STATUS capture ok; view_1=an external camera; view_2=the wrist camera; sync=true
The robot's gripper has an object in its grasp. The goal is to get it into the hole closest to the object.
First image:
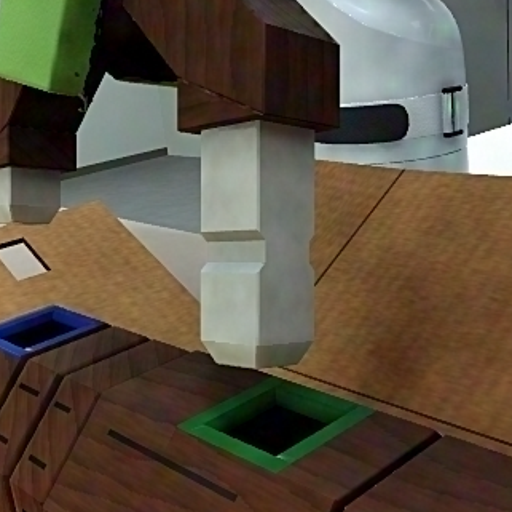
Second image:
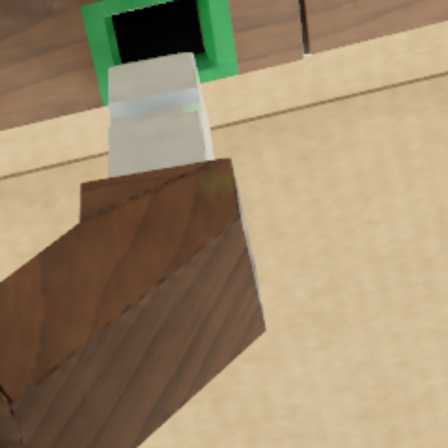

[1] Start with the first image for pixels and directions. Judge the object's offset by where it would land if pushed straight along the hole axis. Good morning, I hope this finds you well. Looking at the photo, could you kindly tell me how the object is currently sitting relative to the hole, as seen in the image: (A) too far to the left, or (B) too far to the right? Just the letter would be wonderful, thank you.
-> A

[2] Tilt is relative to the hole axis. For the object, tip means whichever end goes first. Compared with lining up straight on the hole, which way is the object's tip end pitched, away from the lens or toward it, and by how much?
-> Toward the lens, 17°

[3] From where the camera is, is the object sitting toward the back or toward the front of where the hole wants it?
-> back

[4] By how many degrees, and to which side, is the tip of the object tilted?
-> 7° to the left

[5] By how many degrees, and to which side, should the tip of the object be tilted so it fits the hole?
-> 7° to the right
